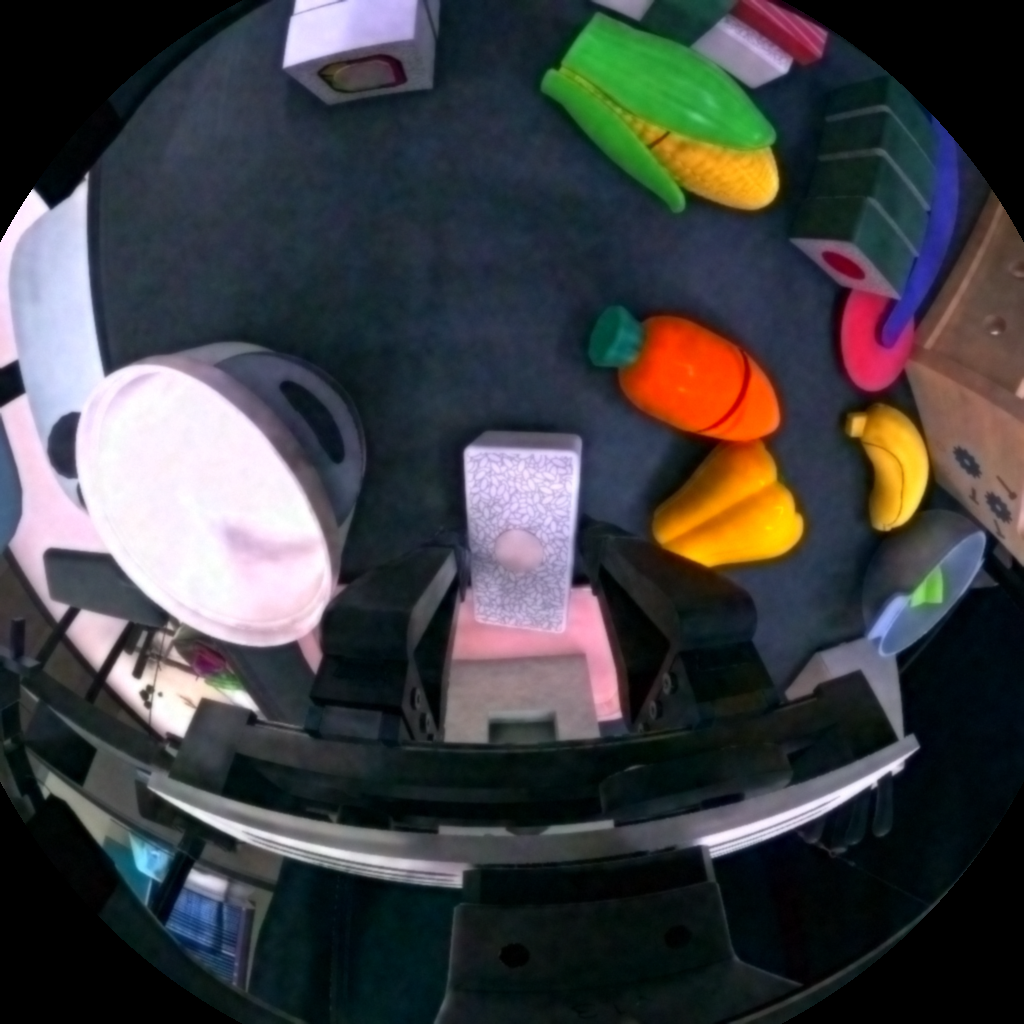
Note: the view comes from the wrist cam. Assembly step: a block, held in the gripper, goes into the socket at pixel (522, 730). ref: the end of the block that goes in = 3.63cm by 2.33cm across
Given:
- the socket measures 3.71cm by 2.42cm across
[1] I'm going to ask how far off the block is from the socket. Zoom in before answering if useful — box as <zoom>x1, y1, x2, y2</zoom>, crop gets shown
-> <zoom>250, 430, 700, 880</zoom>
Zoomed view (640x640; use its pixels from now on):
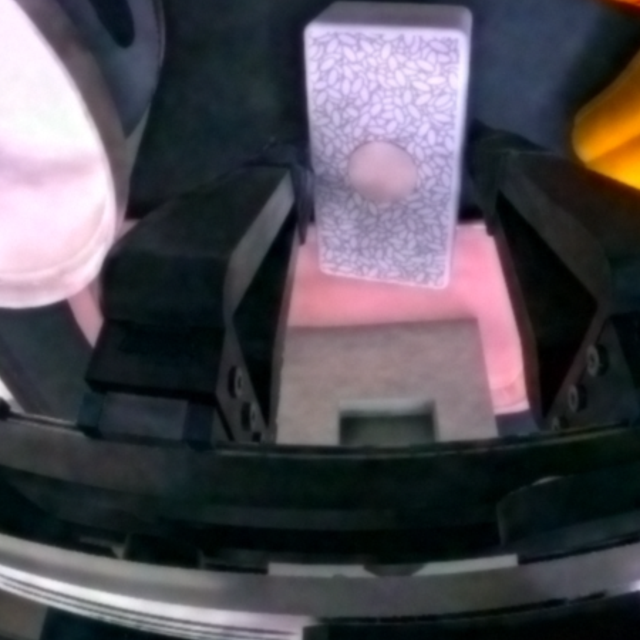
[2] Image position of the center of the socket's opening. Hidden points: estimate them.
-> x=388, y=426
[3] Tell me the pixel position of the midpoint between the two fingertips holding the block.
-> x=390, y=135
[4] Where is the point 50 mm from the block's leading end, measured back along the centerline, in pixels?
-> x=390, y=96
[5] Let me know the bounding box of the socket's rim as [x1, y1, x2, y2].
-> [337, 396, 441, 457]
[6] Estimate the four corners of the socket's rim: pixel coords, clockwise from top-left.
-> x=337, y=399, x=435, y=396, x=441, y=453, x=337, y=457
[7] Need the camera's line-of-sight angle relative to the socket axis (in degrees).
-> 24.1°
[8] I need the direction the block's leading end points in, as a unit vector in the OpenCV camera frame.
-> [0.02, 0.91, 0.42]
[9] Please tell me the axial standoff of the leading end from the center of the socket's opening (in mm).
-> 75.9 mm
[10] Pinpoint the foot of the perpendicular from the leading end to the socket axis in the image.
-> x=390, y=310
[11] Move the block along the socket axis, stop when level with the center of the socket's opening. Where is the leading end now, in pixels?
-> x=388, y=384
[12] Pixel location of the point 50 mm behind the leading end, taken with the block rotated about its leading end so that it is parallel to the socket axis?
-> x=391, y=113
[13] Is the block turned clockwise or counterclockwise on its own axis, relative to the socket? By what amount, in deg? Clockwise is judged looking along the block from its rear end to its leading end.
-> clockwise, 13.1°
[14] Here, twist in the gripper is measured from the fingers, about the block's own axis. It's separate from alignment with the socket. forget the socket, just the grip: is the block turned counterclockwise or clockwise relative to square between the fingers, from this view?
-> clockwise
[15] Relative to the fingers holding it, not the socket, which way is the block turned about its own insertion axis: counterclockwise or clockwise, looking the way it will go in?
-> Clockwise
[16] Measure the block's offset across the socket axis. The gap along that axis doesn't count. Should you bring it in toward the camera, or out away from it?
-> In toward the camera
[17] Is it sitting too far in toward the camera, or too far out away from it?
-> Too far out away from it
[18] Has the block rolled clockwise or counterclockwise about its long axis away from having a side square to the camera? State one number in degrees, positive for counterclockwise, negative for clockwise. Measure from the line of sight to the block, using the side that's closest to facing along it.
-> -10.1
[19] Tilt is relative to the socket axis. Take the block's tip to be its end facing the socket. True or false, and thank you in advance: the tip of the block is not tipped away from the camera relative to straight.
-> True
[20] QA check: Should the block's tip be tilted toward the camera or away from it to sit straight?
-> The tip should be tilted 9.7° away from the camera.
